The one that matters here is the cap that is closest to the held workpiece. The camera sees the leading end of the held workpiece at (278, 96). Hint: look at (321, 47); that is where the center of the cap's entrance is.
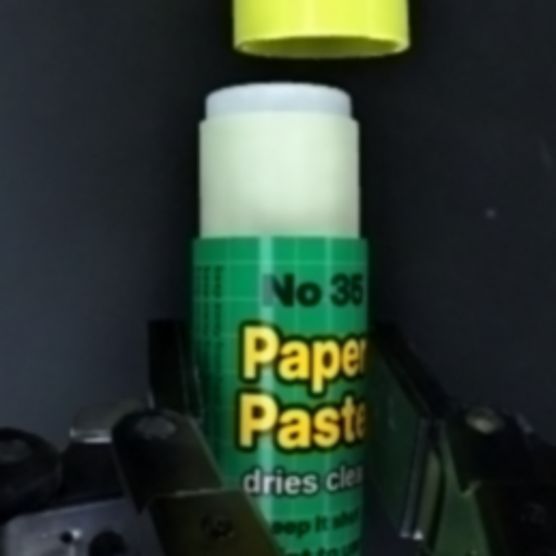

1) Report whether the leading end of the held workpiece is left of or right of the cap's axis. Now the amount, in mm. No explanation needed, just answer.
7.7 mm left
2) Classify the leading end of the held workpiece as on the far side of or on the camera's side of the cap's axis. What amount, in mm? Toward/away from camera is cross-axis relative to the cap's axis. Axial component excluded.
Hard to tell from this view: somewhere between 11.0 mm to the camera's side and 1.0 mm to the far side. I'd look again from closer, or from another side.
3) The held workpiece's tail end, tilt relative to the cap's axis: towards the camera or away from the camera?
towards
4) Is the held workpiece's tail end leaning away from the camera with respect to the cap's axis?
no
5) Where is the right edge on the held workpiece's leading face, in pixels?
(350, 95)
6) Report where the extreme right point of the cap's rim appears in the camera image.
(401, 47)
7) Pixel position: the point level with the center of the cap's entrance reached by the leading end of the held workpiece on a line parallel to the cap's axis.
(276, 46)
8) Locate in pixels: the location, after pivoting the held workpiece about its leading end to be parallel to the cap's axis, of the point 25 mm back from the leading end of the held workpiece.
(280, 241)
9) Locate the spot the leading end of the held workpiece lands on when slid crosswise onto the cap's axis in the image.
(323, 97)
